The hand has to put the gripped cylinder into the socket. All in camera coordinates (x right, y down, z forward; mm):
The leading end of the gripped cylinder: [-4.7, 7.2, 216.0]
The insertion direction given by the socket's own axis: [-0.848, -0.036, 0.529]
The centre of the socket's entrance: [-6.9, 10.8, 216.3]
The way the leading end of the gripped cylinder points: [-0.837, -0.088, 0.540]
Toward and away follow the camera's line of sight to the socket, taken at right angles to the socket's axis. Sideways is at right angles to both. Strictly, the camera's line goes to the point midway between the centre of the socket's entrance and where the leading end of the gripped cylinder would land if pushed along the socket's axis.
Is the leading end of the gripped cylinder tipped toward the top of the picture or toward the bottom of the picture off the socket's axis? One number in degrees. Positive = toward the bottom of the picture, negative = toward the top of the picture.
-3

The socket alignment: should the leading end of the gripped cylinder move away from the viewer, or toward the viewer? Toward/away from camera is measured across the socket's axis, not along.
Toward

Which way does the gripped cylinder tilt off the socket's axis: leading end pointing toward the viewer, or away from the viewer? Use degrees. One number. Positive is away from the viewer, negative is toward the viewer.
1

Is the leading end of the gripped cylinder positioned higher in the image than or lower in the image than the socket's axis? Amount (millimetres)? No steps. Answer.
Higher, 4 mm
